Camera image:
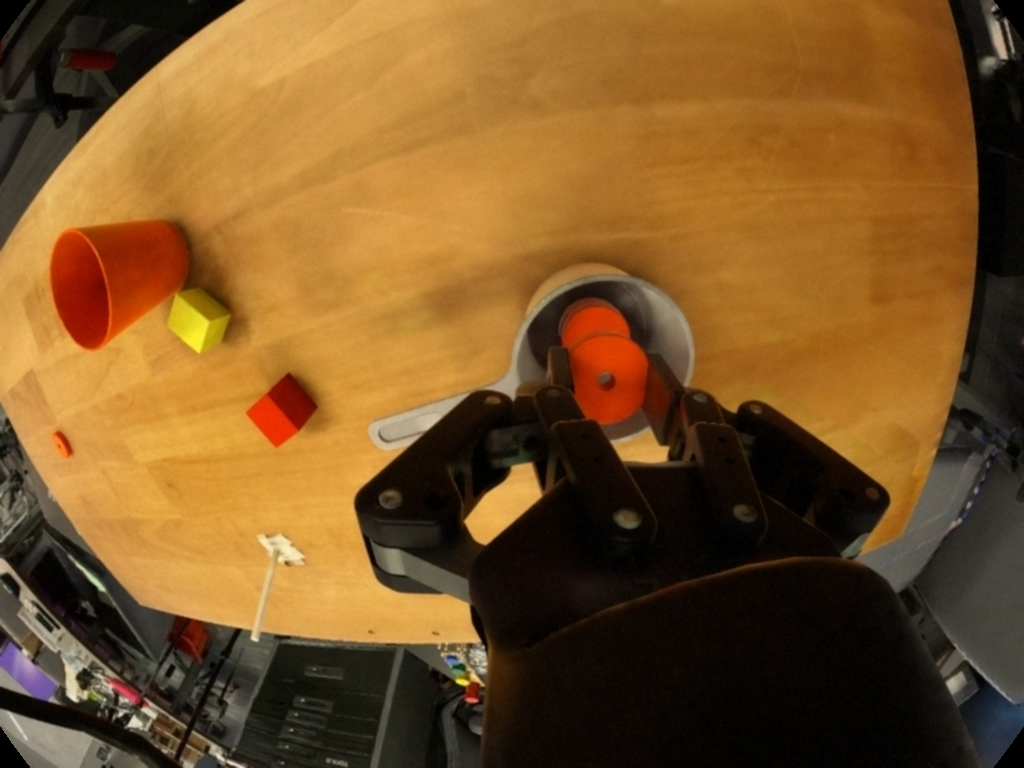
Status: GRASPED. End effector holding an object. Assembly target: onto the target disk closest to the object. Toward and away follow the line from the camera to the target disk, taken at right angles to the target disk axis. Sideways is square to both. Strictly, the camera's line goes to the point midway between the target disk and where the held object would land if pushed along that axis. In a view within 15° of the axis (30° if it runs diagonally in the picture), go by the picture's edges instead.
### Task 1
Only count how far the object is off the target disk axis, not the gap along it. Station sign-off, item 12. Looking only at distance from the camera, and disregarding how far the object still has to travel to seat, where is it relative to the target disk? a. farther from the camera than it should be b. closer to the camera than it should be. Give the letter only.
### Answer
b

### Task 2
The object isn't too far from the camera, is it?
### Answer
No, it isn't.

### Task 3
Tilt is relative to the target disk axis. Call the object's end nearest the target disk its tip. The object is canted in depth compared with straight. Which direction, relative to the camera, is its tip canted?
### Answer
Away from the camera

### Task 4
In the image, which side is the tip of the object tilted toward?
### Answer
Left

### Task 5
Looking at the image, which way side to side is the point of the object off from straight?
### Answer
Left

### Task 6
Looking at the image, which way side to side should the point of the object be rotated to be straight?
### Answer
Right

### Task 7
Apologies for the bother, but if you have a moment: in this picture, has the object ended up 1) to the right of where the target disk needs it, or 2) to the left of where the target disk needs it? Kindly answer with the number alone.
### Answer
2

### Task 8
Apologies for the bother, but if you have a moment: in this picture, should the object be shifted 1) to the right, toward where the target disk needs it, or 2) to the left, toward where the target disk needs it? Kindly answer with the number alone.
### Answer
1
